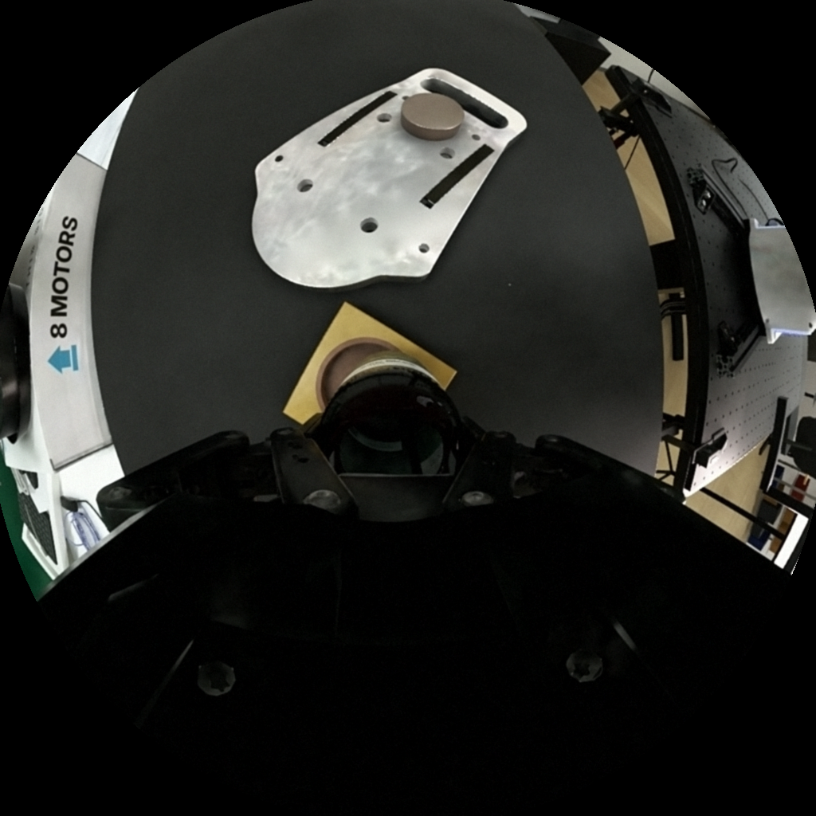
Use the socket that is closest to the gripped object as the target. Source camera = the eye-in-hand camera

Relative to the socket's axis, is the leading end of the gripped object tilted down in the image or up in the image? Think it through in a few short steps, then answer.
Leading end at (389, 394)
50 mm back along its center line: (390, 416)
If it were straight, that would be at (389, 409)
The difference has a component of 7.2 px down in the image
At about 1.79 px/mm, that's 7.2 / 1.79 = 4.0 mm
Its back end leans asin(4.0 / 50) = 5° that way, so its leading end points up in the image
=> up
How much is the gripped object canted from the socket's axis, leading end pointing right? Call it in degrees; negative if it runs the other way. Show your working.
Leading end at (389, 394)
50 mm back along its center line: (390, 416)
If it were straight, that would be at (389, 409)
The difference has a component of 0.5 px right
At about 1.84 px/mm, that's 0.5 / 1.84 = 0.3 mm
Its back end leans asin(0.3 / 50) = 0° that way
=> 0
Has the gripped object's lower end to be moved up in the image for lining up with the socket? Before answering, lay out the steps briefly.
Leading end at (389, 394), socket at (365, 388)
Gap along the axis ≈ 4.6 mm
Pushed straight in, it lands at (389, 393)
Its miss has a component of 5.1 px down in the image
Scale that way ≈ 1.36 px/mm
Offset = 5.1 / 1.36 = 3.7 mm
=> yes
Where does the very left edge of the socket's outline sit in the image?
(320, 389)
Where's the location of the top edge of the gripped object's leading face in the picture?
(389, 352)
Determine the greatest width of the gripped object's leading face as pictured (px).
84
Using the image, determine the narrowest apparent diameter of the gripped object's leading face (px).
82
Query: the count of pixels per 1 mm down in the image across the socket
1.4
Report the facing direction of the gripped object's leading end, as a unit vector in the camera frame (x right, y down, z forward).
[-0.07, -0.29, 0.96]
